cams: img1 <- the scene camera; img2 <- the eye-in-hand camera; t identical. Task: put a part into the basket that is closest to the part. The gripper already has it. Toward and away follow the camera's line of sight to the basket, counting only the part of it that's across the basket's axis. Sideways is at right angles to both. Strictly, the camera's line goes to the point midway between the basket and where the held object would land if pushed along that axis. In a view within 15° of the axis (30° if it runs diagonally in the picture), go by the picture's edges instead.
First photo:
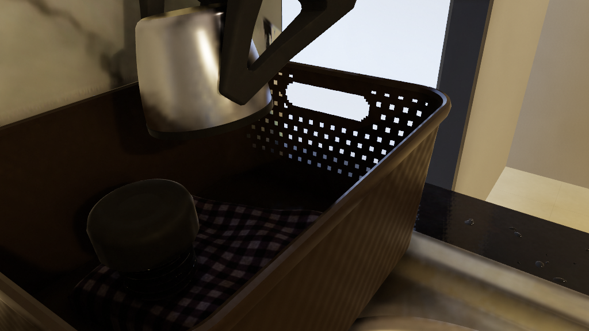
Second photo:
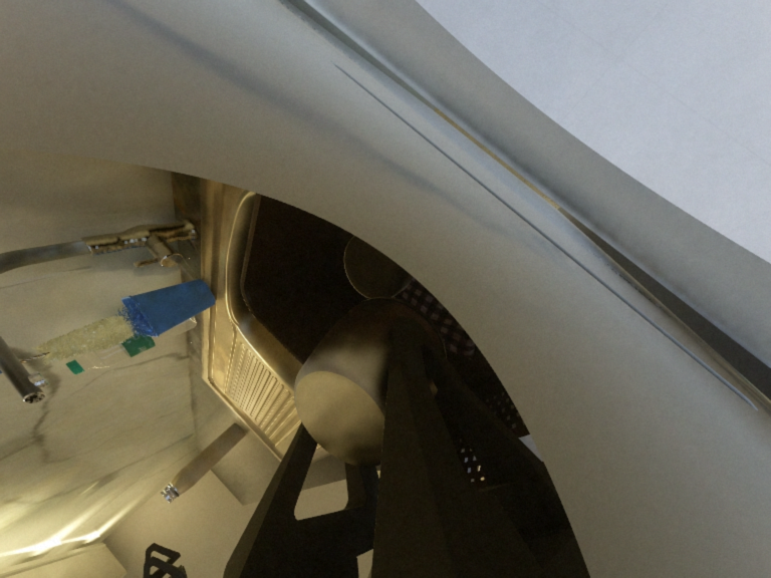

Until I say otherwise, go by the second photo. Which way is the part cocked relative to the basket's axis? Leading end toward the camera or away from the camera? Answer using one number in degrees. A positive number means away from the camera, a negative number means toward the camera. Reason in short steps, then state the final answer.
If it were straight, the part would be seen about 48° from end-on
It's seen about 38° from end-on
Its rear end leans 48 - 38 = 10° toward the camera, so its leading end points away from the camera
Answer: 10

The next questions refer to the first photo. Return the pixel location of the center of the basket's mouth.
(211, 129)

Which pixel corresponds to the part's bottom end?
(211, 116)

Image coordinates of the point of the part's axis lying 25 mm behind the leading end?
(200, 68)

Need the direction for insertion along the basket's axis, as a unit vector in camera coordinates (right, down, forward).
[0.00, 0.87, 0.49]

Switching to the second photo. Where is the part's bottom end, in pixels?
(389, 349)

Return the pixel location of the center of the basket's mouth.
(390, 341)

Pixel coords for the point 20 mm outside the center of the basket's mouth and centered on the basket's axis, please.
(373, 362)

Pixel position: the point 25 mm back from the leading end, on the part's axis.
(370, 375)

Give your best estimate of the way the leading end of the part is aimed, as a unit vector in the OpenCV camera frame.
[0.39, -0.28, 0.88]

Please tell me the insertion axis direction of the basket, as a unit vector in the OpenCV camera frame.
[0.46, -0.41, 0.79]

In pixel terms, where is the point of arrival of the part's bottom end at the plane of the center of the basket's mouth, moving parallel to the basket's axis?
(394, 343)

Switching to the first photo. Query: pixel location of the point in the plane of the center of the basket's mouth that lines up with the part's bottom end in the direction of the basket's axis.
(212, 126)

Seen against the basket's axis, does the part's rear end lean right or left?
left

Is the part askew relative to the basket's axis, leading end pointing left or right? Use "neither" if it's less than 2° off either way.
right
